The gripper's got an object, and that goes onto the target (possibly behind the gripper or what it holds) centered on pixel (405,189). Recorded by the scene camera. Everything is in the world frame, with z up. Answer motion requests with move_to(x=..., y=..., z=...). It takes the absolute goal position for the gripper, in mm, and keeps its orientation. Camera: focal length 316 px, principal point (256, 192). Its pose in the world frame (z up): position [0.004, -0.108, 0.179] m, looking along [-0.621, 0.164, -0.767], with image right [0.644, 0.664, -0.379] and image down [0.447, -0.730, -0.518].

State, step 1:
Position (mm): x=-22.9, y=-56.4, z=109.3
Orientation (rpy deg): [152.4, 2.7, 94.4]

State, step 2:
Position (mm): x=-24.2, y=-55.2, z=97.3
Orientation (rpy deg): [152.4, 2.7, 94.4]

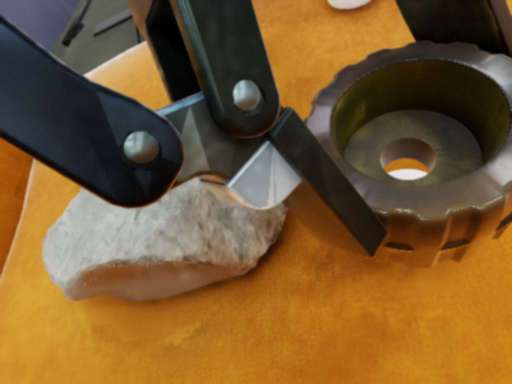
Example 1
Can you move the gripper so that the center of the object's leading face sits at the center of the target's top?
move_to(x=-27.9, y=-49.7, z=79.3)

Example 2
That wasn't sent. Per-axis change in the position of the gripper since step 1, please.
x=-1.3, y=1.2, z=-12.0

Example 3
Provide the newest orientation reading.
[152.4, 2.7, 94.4]
